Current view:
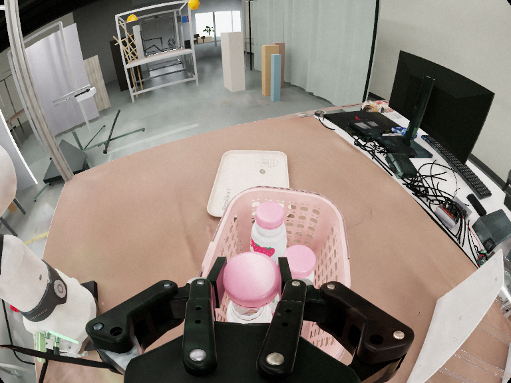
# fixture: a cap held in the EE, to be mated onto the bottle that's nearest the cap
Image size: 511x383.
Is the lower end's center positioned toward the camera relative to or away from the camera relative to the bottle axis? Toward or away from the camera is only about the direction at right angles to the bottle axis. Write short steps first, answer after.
Lower end at [252, 283], bottle at [247, 301]
Gap along the axis ≈ 72.4 mm
Pushed straight on, it lands at [254, 309]
Its miss has a component of 8.7 px toward the camera
Scale that way ≈ 0.89 px/mm
Offset = 8.7 / 0.89 = 9.8 mm
Answer: toward
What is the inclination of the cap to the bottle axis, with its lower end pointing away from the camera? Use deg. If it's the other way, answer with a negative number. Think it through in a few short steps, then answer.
If it were straight, the cap would be seen about 23° from end-on
It's seen about 23° from end-on
Its upper end leans 23 - 23 = 0°
Answer: 0
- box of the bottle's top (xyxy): [230, 287, 263, 316]
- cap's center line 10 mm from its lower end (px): [251, 278]
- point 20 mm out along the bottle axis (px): [246, 295]
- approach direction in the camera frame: [0.02, 0.73, 0.68]
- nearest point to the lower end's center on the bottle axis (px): [242, 273]
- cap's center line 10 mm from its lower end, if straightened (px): [251, 278]
